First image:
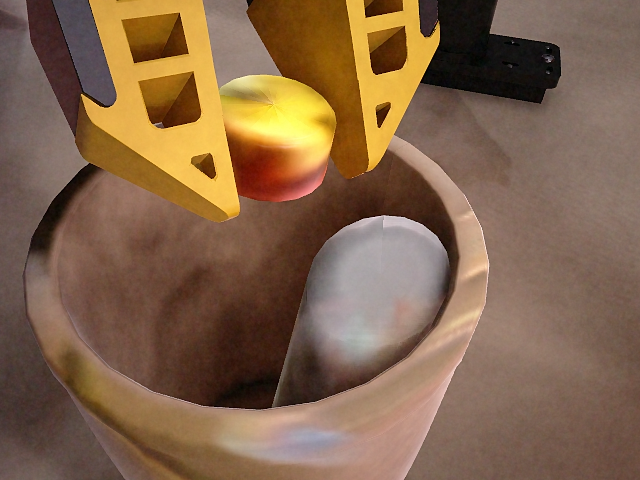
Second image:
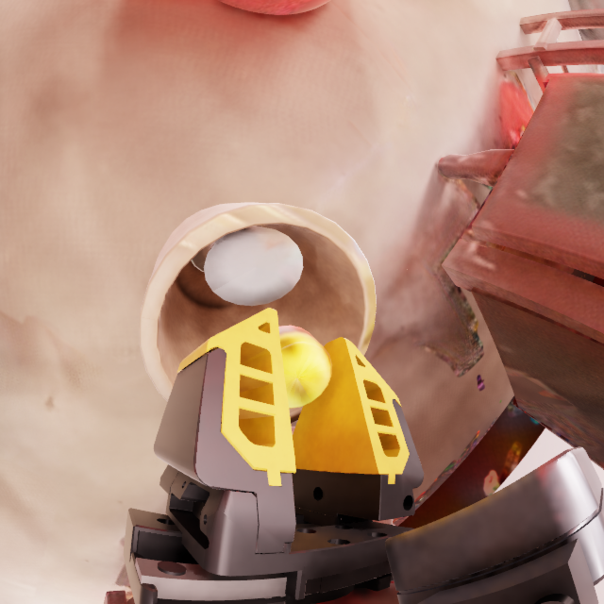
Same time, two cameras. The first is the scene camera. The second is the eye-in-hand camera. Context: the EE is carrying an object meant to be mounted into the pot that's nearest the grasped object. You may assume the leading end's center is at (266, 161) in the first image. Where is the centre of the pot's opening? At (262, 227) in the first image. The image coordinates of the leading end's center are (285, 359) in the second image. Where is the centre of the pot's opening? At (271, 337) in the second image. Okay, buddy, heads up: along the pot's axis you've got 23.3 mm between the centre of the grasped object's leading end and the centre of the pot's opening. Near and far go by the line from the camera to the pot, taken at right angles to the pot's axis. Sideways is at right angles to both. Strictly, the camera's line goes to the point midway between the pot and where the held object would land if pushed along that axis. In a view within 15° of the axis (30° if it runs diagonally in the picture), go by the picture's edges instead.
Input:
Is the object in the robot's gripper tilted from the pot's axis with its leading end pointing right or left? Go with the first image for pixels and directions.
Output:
Left
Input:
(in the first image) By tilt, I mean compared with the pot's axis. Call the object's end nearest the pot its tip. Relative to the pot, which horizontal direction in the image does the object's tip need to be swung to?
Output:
Right
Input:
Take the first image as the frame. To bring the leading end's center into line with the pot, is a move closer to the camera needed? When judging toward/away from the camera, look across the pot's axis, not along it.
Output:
Yes
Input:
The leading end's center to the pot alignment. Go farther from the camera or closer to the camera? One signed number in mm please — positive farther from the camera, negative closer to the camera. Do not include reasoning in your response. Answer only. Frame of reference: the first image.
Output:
-0.7
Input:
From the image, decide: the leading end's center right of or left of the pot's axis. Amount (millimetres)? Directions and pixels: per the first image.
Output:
2.1 mm right
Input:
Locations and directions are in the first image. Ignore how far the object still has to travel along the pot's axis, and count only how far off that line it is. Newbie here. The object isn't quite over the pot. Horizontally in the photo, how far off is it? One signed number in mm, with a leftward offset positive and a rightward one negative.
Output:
-2.1 mm
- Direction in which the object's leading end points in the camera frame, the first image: [-0.16, 0.70, 0.70]
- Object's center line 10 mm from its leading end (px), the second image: (291, 369)
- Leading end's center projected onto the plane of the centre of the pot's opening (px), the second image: (268, 335)
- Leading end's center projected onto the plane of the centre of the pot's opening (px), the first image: (269, 225)
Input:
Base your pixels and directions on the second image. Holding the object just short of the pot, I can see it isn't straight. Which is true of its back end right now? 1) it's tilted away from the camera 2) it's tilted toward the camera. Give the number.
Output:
2
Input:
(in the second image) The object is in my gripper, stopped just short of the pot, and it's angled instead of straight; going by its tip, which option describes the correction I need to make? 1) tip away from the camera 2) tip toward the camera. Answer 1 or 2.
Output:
2
